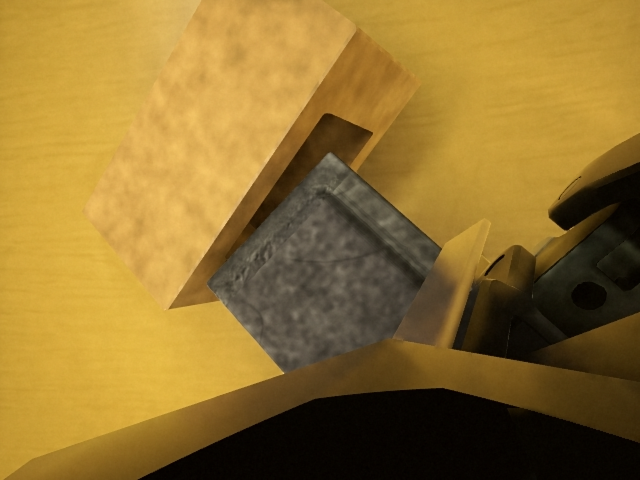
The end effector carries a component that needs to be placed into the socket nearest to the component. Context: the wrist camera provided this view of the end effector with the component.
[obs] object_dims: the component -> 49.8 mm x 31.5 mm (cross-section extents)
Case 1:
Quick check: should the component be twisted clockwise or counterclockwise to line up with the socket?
counterclockwise
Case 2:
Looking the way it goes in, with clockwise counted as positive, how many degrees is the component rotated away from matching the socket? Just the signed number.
+17
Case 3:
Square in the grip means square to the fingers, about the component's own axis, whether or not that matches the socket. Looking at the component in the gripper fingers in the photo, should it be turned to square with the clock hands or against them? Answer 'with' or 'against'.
against
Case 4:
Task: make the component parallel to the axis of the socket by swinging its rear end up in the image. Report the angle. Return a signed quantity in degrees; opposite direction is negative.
0
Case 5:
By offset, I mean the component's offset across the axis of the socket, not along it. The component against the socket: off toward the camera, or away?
toward the camera
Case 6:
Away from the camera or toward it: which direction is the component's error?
Toward the camera.
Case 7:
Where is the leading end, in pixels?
[284, 229]
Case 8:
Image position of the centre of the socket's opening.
[301, 194]
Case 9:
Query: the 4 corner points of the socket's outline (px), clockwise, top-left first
[325, 111], [374, 132], [282, 257], [221, 261]
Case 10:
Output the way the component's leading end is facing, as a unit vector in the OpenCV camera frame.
[-0.67, -0.66, 0.34]
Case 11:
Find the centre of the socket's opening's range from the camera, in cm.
16.5 cm
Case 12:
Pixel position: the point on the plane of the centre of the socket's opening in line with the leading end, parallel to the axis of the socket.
[272, 217]
